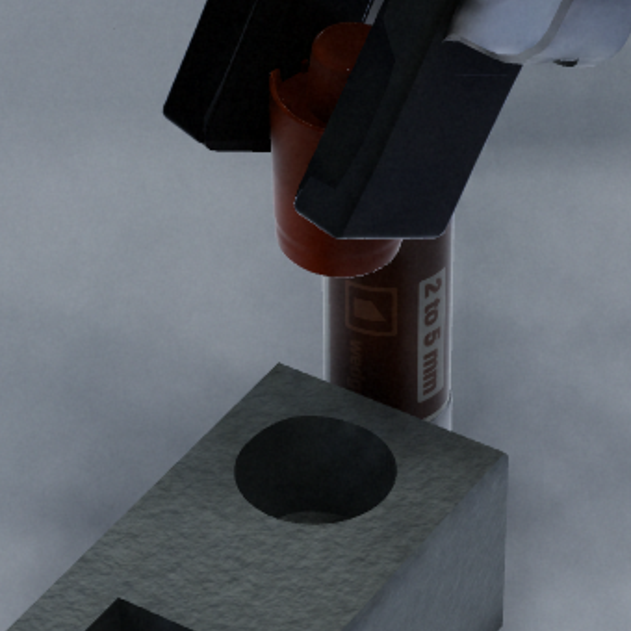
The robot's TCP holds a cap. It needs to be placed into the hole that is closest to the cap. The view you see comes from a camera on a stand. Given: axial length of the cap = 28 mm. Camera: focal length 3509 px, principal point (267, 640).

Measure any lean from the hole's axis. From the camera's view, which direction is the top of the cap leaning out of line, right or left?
Right
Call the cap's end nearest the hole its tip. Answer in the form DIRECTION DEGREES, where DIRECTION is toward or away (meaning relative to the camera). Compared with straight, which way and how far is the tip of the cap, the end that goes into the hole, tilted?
away 4
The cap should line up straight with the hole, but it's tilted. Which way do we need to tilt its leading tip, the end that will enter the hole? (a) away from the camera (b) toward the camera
b
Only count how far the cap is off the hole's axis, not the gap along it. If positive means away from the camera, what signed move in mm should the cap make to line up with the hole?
+7 mm
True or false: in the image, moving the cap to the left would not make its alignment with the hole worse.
True
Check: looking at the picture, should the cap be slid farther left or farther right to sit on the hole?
Farther left
